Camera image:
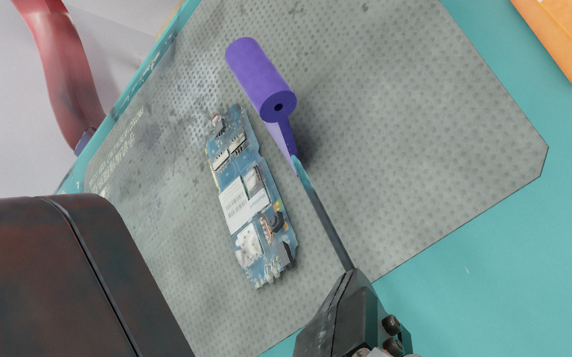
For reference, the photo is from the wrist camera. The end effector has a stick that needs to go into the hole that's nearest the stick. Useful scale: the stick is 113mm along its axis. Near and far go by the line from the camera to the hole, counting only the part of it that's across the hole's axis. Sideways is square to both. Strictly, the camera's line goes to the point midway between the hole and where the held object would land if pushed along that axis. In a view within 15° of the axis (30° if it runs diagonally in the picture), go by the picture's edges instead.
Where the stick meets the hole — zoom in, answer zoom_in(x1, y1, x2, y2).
zoom_in(210, 80, 360, 230)
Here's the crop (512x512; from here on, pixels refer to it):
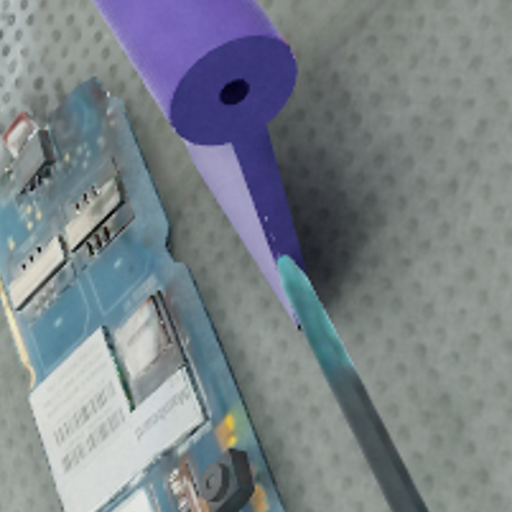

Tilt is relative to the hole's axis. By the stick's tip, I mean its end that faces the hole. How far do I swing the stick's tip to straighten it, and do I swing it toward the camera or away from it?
4°, toward the camera

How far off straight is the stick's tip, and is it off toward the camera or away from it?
4°, away from the camera

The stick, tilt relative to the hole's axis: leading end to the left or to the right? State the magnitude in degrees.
4° right

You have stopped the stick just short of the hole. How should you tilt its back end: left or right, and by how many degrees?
Right, 4°

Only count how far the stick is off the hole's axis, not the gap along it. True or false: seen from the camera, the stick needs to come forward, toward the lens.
True

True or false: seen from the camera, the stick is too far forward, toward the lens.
False

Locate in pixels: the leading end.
(283,260)

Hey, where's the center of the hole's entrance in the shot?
(234,92)

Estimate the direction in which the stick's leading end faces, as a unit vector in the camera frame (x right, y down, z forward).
[-0.34, -0.72, 0.61]

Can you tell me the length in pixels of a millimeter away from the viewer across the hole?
4.8

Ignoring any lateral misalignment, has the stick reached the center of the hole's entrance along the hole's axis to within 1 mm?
no
